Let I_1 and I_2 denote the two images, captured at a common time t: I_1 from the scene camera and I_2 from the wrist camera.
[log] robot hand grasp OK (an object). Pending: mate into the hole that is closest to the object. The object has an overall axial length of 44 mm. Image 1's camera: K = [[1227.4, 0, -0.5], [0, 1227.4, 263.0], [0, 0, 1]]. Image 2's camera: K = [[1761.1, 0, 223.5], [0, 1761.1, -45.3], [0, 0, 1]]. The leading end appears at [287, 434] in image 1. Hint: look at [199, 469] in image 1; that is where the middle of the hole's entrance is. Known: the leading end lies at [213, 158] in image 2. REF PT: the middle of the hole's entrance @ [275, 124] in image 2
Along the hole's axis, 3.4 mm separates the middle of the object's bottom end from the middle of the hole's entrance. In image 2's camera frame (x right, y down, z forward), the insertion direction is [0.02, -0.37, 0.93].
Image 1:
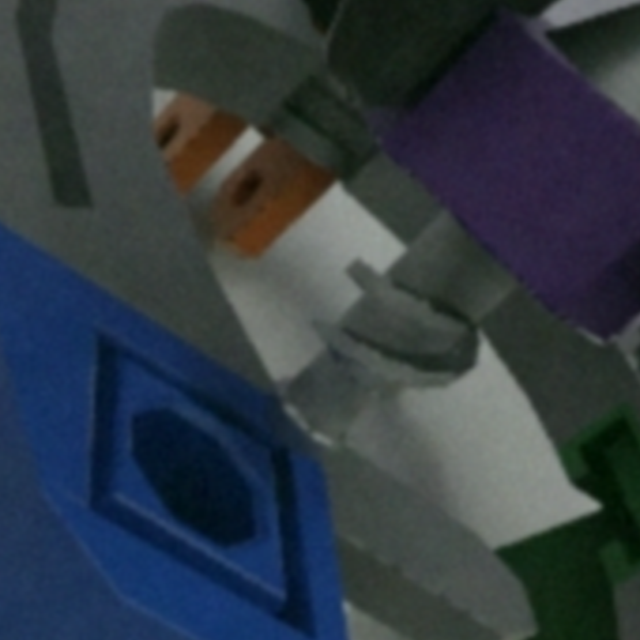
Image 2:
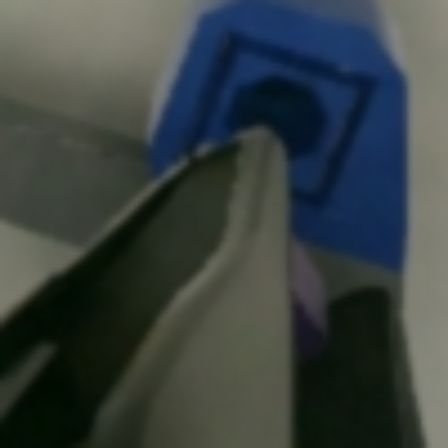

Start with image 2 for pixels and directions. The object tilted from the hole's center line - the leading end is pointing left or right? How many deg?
Left, 0.5 degrees
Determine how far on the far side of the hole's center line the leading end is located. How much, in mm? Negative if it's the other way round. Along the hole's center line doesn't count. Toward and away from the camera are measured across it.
3.2
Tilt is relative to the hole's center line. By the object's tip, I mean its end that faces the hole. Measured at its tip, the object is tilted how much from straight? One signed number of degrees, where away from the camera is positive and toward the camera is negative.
-4.4°
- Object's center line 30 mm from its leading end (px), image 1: [582, 150]
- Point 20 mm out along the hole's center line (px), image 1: [396, 301]
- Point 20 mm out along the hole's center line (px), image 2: [276, 204]
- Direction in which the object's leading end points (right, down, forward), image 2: [0.01, -0.44, 0.90]
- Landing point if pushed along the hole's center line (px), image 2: [214, 145]
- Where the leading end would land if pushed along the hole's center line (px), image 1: [258, 458]
